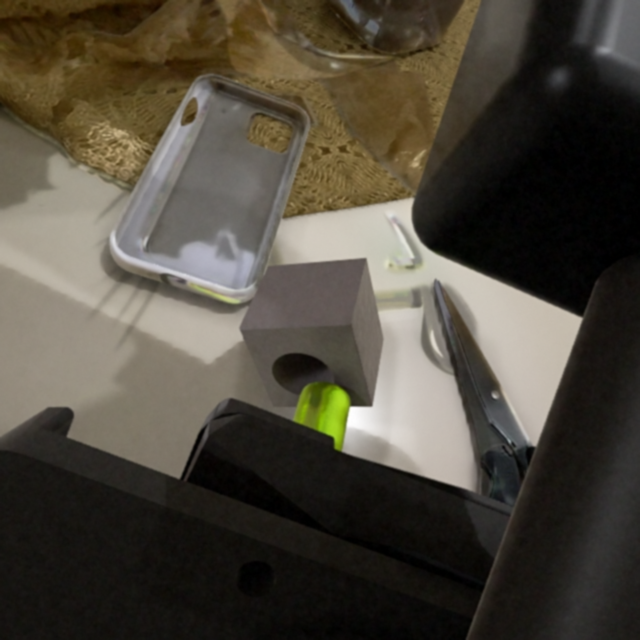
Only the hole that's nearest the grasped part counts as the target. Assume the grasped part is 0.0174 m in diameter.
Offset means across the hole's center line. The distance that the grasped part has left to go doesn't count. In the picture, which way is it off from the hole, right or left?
right
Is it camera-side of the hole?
No.
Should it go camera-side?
Yes.
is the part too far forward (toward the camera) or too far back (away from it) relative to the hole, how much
too far back, 3.6 mm
